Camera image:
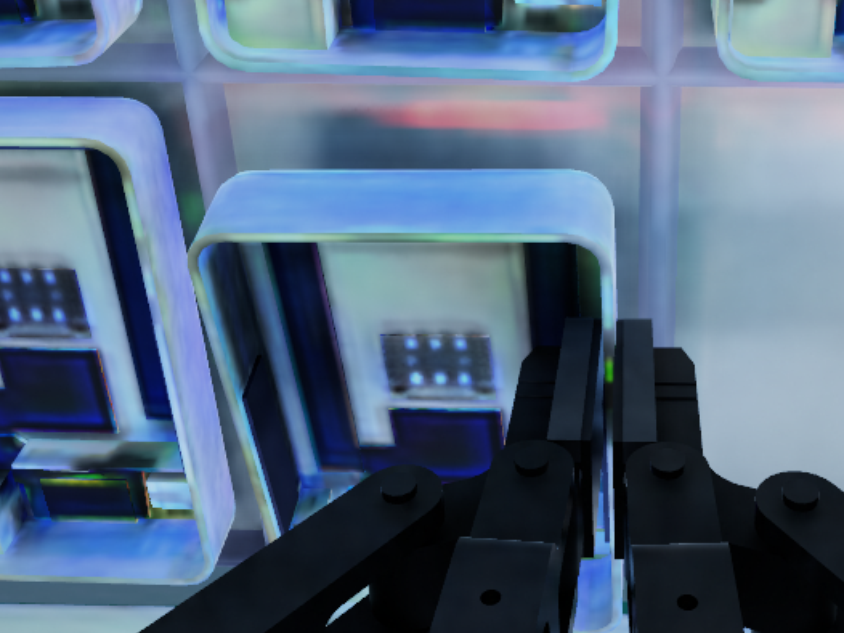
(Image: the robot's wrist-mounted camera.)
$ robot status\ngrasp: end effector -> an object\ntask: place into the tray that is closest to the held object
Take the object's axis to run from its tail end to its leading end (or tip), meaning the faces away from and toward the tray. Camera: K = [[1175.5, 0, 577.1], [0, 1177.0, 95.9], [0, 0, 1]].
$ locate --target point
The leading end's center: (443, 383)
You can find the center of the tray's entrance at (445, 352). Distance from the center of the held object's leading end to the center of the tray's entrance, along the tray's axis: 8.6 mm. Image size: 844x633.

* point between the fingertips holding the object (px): (609, 385)
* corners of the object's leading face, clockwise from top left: (218, 165), (608, 164), (620, 554), (318, 548)
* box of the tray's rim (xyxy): [197, 81, 654, 572]
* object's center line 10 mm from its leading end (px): (436, 424)
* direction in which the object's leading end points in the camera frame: [0.05, -0.56, 0.83]
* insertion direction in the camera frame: [0.05, -0.44, 0.90]
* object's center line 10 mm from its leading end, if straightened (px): (435, 418)
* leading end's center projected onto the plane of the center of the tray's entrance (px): (450, 354)
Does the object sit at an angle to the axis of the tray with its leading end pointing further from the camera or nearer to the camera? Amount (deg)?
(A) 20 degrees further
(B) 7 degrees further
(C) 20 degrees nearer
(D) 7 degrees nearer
D
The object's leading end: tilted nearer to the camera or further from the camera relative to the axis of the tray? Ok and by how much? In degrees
7 degrees nearer
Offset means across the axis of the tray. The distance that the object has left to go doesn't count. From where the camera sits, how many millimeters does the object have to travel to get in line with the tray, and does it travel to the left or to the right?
1.1 mm, to the left
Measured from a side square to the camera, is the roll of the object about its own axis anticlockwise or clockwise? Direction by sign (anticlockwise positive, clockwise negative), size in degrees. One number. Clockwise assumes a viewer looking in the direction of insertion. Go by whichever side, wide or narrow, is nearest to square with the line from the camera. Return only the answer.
+13
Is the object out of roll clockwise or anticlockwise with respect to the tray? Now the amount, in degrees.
1 degree anticlockwise
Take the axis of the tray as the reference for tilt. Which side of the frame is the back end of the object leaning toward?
Right
